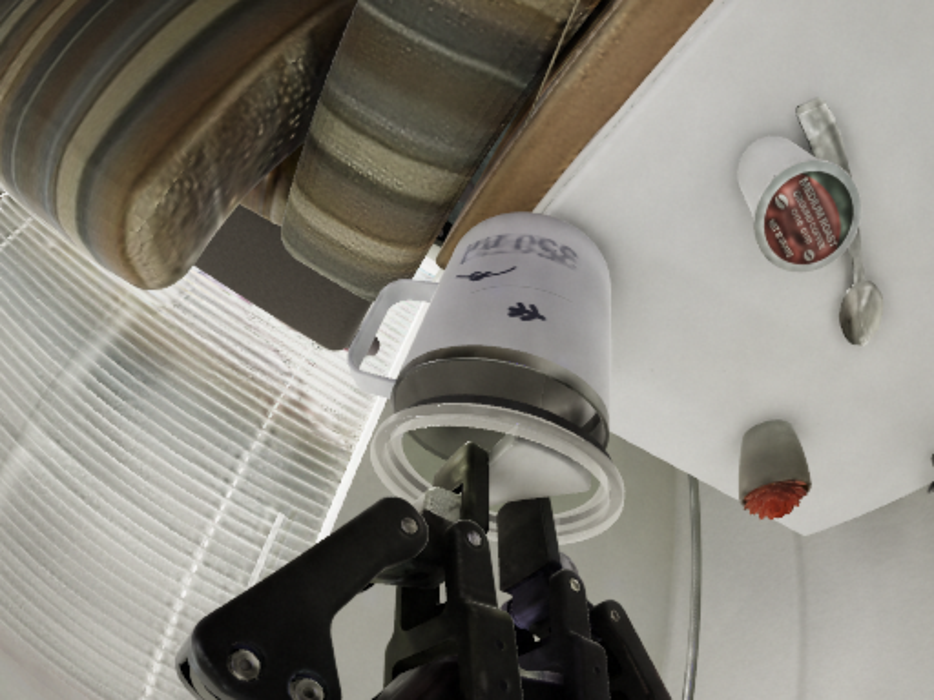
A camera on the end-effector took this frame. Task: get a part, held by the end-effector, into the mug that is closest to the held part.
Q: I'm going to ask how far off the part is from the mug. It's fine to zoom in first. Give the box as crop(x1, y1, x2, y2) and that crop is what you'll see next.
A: crop(310, 200, 720, 610)
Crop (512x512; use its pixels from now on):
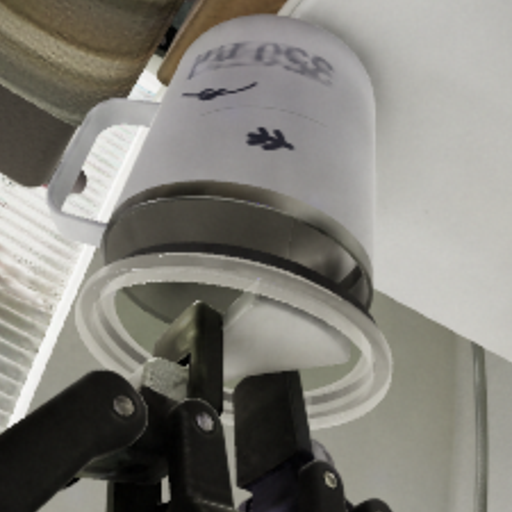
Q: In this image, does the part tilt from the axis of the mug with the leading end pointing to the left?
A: No
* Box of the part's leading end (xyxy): [99, 240, 381, 399]
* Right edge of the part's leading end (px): (372, 368)
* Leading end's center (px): (234, 336)
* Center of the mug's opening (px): (232, 289)
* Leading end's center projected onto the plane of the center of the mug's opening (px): (246, 283)
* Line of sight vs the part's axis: 61°
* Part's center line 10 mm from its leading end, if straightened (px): (227, 368)
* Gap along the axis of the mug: 19 mm
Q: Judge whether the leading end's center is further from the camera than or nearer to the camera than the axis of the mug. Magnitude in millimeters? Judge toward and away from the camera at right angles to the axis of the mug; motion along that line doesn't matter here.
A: 5 mm nearer
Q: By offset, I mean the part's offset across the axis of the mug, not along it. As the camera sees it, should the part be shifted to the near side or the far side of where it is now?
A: the far side
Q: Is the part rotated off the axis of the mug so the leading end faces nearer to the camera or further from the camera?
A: Further
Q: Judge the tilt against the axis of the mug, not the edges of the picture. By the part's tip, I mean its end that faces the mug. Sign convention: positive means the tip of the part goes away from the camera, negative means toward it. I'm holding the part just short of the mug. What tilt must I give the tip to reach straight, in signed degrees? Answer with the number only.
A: -5
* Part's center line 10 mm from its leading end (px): (226, 366)
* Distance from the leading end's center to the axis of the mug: 7 mm
